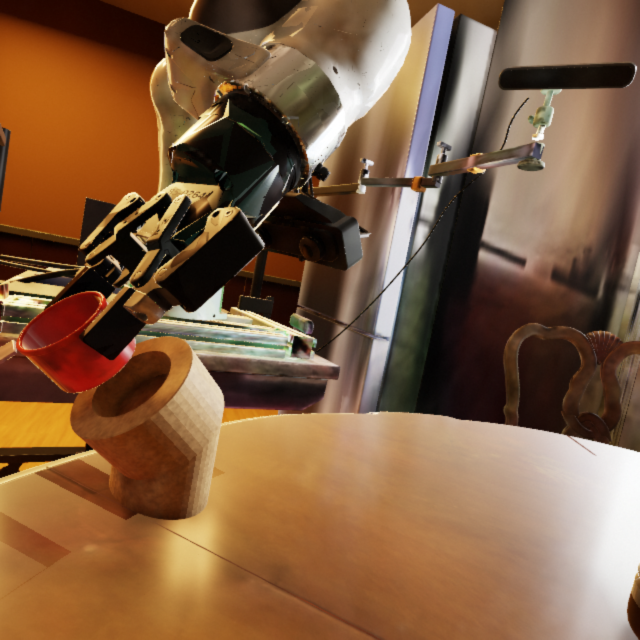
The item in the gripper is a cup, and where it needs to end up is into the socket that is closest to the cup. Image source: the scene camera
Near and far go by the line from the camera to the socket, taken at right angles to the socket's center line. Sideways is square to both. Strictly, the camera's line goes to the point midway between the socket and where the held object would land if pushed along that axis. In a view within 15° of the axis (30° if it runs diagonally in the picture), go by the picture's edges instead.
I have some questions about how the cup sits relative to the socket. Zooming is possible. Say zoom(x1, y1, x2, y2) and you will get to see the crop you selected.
zoom(30, 270, 220, 460)
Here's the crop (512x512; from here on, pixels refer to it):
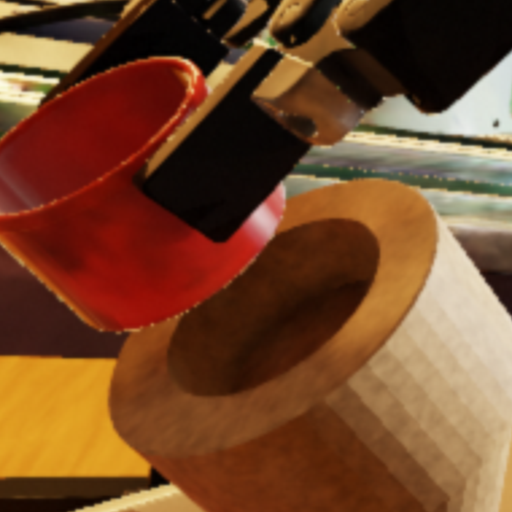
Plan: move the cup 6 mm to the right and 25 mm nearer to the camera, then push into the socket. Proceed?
Yes. It's already straight, so go ahead.
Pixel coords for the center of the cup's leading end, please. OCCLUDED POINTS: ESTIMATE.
[185, 247]
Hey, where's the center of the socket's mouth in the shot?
[274, 301]
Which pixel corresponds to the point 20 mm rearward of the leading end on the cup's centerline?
[129, 185]
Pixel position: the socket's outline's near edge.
[319, 349]
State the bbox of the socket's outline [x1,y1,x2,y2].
[166, 218, 379, 397]
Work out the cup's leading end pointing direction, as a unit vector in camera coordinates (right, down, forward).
[0.29, 0.73, 0.62]
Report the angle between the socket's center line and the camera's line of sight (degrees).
58
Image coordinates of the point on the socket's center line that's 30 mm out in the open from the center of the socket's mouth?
[190, 207]
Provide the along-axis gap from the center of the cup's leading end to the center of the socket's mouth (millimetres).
11
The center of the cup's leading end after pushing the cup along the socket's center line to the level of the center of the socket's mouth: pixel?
[213, 278]
